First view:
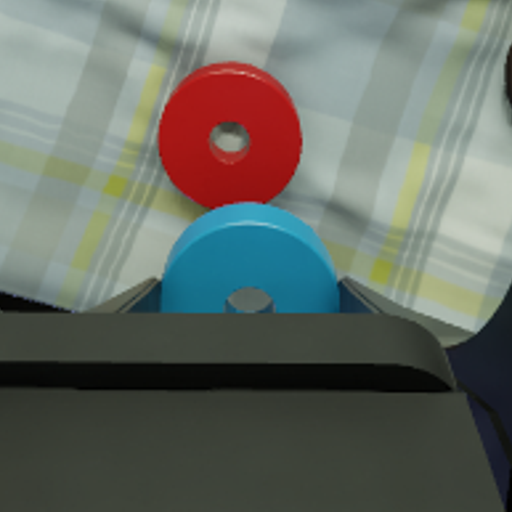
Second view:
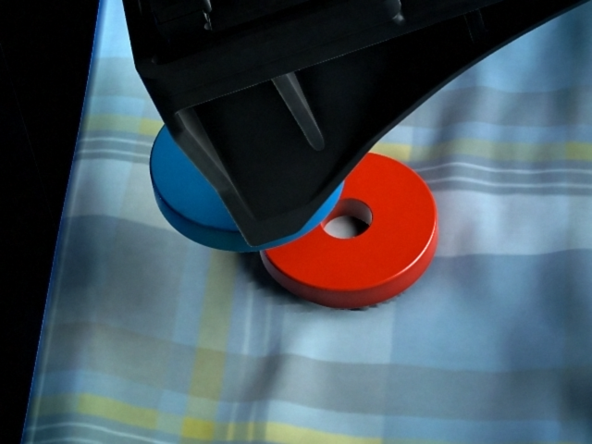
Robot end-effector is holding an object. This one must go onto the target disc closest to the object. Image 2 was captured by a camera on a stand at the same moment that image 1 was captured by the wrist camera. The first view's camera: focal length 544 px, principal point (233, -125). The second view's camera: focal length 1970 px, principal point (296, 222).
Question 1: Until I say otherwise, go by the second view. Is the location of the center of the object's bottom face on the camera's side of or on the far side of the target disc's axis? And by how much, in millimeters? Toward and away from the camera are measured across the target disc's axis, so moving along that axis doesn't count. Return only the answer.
camera's side, 7.9 mm

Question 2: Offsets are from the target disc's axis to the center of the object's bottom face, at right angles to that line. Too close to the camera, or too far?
Too close.

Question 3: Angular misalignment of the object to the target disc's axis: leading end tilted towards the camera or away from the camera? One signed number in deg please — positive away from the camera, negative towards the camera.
+1
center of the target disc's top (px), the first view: (229, 142)
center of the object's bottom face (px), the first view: (249, 287)
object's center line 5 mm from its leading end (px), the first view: (249, 303)
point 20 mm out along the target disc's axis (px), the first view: (226, 180)
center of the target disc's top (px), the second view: (346, 217)
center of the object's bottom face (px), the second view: (249, 177)
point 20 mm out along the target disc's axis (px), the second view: (339, 165)
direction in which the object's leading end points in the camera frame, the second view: [0.08, 0.62, 0.78]
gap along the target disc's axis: 29.4 mm
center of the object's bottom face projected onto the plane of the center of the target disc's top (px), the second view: (262, 254)
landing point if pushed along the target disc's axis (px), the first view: (250, 212)
